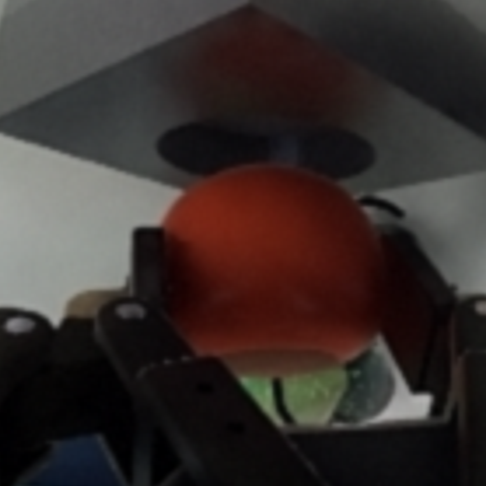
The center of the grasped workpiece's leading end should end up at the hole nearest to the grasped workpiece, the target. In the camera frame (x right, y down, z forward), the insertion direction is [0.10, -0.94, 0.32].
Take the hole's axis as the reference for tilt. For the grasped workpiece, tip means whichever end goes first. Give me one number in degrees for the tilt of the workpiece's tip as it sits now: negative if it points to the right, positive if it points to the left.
+5°
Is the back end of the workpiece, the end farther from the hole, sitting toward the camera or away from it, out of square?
Toward the camera
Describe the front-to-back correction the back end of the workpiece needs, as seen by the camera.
Leaning away from the camera
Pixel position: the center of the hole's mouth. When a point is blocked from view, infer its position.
(266, 155)
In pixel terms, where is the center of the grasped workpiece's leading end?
(261, 191)
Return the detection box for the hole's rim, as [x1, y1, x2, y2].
[155, 115, 376, 186]
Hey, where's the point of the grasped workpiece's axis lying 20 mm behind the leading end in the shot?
(265, 267)
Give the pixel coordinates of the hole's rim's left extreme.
(156, 150)
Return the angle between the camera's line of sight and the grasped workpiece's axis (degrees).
64
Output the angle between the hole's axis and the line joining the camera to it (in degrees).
72
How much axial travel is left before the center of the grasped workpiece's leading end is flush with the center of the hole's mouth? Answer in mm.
9.5 mm
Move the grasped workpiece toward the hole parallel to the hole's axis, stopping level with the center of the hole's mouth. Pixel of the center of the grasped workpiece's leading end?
(263, 155)
